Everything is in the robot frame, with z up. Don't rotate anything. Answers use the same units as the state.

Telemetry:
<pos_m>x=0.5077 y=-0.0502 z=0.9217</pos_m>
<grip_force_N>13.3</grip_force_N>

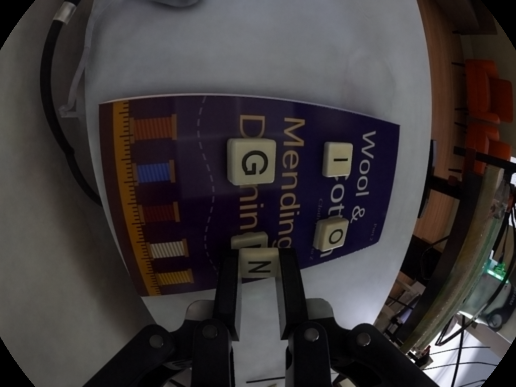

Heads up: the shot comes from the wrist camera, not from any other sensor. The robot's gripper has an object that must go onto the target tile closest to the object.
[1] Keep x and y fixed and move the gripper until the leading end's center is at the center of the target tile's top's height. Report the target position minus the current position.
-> x=0.0000 y=0.0000 z=-0.0062
